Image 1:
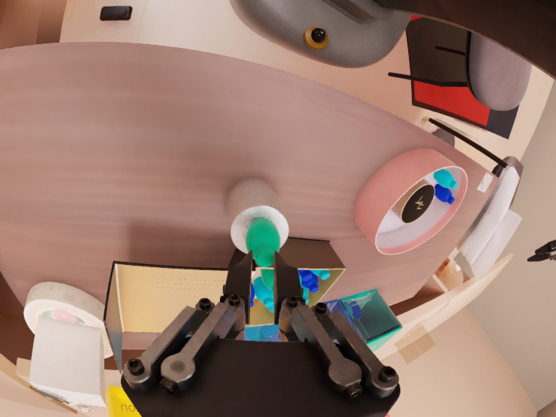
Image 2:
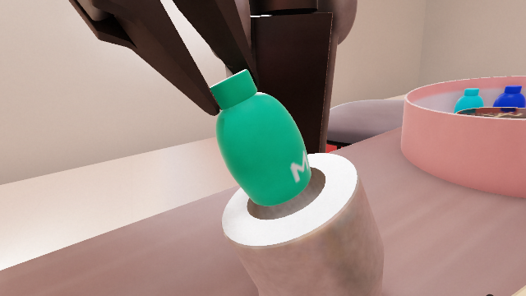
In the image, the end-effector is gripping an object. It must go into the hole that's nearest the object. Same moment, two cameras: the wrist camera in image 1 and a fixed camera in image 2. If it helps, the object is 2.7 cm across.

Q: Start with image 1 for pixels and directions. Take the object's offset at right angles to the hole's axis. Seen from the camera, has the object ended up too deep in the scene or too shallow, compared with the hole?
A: Too shallow
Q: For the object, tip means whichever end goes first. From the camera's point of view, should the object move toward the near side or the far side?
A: Toward the far side.
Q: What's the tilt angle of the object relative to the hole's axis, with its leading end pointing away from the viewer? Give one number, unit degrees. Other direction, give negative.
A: 0
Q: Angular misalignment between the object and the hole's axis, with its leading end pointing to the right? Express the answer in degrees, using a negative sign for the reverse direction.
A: 1
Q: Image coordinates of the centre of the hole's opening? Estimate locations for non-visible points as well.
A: [259, 232]
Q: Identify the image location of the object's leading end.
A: [261, 229]
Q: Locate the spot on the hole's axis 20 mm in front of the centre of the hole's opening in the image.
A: [261, 246]
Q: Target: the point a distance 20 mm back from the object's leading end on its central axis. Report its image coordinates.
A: [263, 243]
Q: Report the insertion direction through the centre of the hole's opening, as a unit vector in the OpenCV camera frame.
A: [-0.13, -0.43, 0.89]
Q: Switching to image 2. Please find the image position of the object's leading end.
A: [281, 185]
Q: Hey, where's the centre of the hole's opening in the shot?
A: [284, 190]
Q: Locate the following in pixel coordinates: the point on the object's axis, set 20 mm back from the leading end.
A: [257, 137]
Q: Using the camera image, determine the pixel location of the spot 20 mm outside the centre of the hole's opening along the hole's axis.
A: [260, 139]
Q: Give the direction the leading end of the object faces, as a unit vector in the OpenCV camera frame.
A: [0.42, 0.85, 0.32]
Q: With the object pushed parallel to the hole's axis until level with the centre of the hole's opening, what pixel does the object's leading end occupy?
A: [281, 186]
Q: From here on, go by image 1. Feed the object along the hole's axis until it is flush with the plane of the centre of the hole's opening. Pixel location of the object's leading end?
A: [261, 229]
